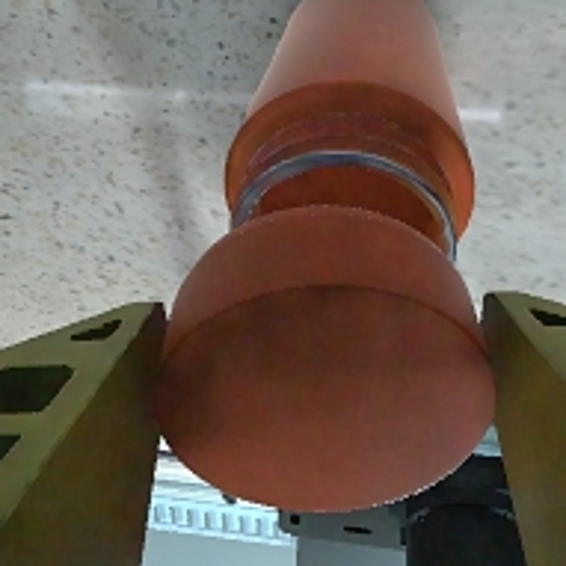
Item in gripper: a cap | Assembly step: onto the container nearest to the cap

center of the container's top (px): (341, 252)
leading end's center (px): (322, 322)
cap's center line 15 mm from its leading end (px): (325, 397)
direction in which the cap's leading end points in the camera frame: [-0.02, -0.47, 0.88]
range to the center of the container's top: 10.5 cm
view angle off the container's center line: 40.7°
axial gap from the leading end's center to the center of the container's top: 9 mm
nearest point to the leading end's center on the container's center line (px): (337, 288)
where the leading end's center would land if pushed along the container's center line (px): (326, 285)
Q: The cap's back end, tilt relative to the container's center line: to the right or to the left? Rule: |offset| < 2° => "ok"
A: right
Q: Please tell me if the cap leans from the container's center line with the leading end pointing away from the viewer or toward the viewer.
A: away
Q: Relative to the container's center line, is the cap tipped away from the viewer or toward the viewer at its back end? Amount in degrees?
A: toward, 2.2°
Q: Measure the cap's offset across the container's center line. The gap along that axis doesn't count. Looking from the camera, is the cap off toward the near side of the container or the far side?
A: Far side
